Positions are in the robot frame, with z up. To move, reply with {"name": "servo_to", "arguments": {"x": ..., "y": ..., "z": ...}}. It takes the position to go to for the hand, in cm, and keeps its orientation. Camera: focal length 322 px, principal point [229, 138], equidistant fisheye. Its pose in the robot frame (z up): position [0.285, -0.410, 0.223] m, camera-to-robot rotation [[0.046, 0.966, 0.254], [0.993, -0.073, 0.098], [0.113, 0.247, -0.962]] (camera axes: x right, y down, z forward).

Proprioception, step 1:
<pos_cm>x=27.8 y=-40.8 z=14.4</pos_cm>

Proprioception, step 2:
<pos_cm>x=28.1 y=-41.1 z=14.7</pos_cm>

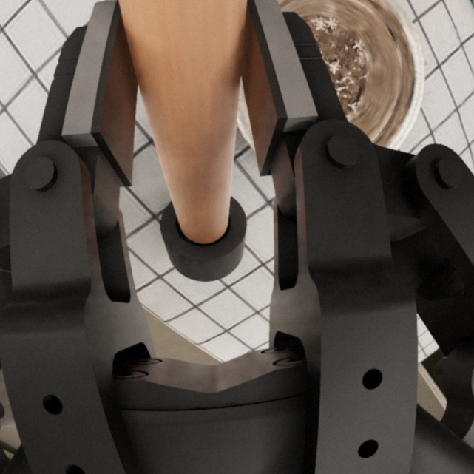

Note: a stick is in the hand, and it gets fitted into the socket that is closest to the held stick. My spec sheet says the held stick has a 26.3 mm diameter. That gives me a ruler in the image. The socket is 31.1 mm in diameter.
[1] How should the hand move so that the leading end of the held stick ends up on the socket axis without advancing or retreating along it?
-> {"name": "servo_to", "arguments": {"x": 28.0, "y": -41.1, "z": 14.5}}
